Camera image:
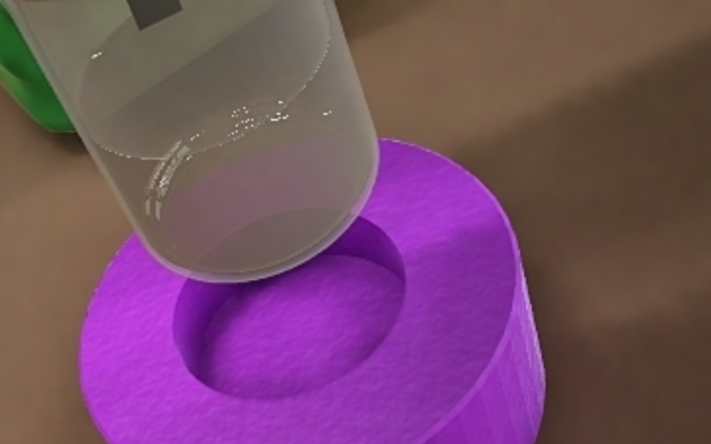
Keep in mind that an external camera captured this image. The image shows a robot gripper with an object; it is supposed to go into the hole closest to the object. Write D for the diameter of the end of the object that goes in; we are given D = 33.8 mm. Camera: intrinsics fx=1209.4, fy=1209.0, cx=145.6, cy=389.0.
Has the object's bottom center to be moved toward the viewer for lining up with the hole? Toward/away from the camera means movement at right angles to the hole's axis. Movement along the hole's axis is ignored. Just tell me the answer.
Yes

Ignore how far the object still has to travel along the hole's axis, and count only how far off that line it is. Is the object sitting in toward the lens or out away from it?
out

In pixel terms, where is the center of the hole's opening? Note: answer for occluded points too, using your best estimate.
(285, 299)

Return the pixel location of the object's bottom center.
(260, 196)

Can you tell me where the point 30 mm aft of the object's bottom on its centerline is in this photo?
(182, 20)

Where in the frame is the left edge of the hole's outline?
(175, 348)

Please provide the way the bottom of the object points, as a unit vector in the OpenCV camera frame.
[0.37, 0.56, 0.74]

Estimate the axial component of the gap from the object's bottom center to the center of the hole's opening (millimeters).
17.7 mm

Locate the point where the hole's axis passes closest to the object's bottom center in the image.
(247, 217)

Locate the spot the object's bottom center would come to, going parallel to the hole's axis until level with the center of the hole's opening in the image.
(296, 279)
